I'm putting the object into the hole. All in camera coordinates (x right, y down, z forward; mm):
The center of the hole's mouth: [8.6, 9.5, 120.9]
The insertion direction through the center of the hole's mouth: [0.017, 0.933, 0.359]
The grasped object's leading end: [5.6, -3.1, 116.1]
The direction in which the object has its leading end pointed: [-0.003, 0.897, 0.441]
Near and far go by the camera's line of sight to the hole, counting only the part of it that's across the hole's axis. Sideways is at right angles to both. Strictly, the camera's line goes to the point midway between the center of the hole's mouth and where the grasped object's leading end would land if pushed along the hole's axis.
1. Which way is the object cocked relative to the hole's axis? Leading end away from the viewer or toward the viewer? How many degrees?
away, 5°
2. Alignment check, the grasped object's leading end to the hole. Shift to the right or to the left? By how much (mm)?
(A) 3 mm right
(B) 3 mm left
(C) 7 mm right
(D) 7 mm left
A
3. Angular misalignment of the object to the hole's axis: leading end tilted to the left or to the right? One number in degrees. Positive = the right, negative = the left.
-1
